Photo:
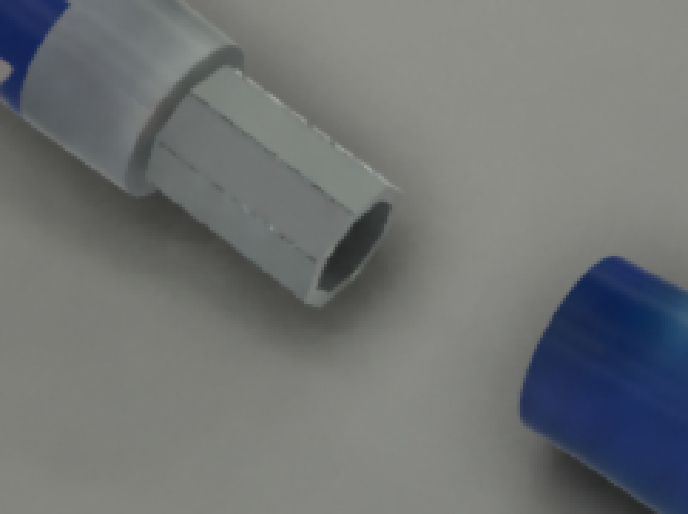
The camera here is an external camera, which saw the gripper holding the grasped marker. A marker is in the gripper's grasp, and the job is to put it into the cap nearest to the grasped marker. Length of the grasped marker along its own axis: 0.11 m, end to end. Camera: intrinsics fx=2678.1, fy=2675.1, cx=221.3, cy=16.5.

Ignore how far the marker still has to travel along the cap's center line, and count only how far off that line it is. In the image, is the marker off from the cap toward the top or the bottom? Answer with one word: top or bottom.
bottom

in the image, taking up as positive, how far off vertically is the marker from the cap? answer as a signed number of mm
-2.0 mm

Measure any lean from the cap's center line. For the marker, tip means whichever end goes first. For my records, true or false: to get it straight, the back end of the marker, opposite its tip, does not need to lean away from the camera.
False

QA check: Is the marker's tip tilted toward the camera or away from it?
The tip is tilted 8° away from the camera.

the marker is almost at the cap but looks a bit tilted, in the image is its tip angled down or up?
its tip is angled down.

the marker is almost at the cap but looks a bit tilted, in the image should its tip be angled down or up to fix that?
its tip should be angled up.

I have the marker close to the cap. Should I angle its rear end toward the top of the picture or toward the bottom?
Bottom
